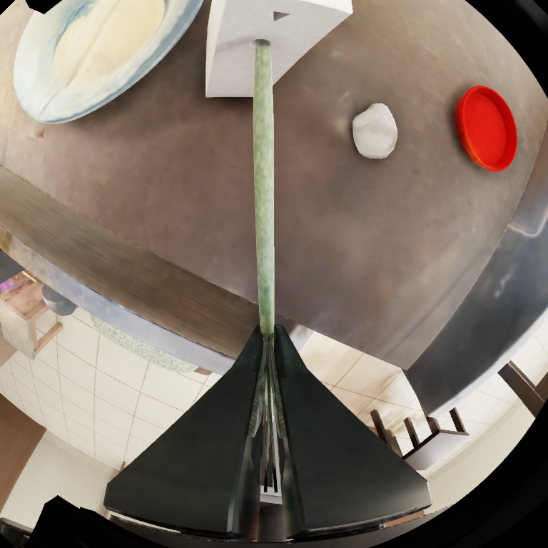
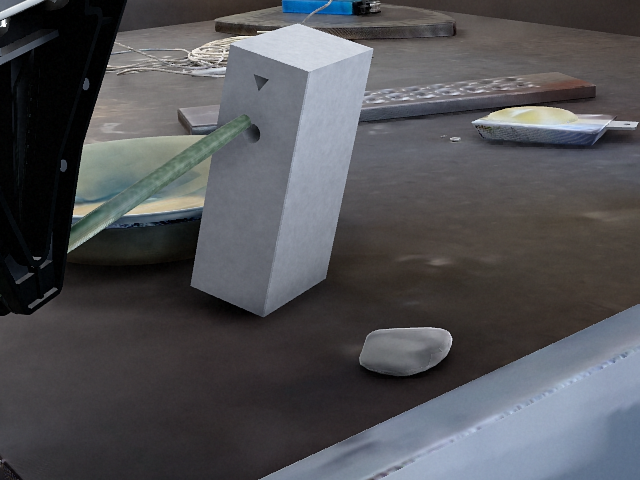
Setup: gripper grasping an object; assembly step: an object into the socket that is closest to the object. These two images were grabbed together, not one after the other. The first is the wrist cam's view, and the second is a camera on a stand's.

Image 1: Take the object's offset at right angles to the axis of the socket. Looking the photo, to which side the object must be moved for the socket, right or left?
Left
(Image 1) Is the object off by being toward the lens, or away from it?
Toward the lens, 5 mm.
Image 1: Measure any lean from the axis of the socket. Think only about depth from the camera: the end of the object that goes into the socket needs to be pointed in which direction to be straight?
Away from the camera
